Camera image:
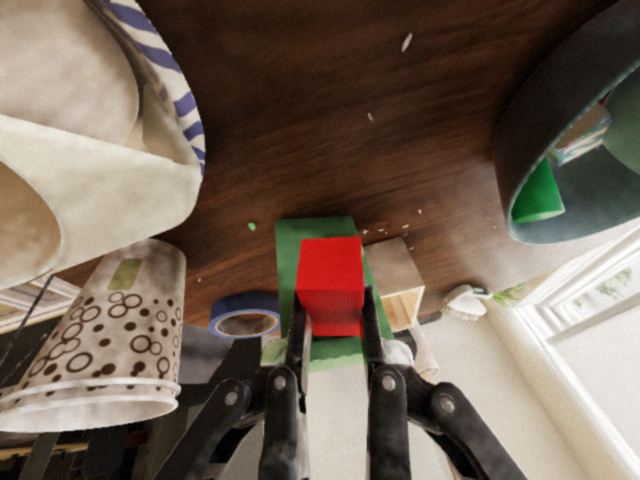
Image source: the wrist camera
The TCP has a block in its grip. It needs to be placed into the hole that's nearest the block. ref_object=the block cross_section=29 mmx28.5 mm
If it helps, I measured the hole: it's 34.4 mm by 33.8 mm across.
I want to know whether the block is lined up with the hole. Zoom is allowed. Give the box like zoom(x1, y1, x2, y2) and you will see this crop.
zoom(270, 230, 430, 390)
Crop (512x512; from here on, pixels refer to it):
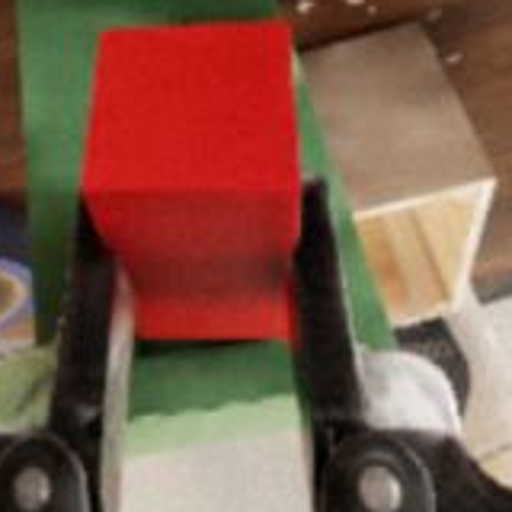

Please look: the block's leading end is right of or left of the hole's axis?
right

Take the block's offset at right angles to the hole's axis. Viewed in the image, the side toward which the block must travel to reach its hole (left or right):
Left

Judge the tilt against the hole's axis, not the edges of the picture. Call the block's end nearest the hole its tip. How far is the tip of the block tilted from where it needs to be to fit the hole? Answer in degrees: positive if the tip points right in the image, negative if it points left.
+10°

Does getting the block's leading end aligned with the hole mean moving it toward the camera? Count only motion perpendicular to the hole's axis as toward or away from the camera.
no

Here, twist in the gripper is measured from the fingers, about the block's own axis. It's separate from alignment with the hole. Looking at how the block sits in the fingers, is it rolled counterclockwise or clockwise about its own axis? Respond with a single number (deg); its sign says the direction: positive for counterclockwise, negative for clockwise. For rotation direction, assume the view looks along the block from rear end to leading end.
-1

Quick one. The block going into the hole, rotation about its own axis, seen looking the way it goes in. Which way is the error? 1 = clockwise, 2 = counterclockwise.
1

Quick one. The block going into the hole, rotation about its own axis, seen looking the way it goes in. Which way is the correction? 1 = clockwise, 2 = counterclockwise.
2

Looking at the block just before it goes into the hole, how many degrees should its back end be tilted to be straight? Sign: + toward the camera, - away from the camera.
-4°

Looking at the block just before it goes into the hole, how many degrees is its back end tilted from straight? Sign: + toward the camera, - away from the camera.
+4°
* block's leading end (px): (215, 267)
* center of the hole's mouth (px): (205, 265)
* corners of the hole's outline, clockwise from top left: (116, 203), (263, 187), (304, 335), (137, 358)
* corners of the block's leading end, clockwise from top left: (147, 203), (284, 201), (293, 341), (139, 339)
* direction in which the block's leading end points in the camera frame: [0.11, 0.64, 0.76]
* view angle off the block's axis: 23 degrees
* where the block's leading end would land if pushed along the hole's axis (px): (209, 285)
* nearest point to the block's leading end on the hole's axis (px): (211, 246)
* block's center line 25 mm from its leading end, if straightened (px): (234, 208)
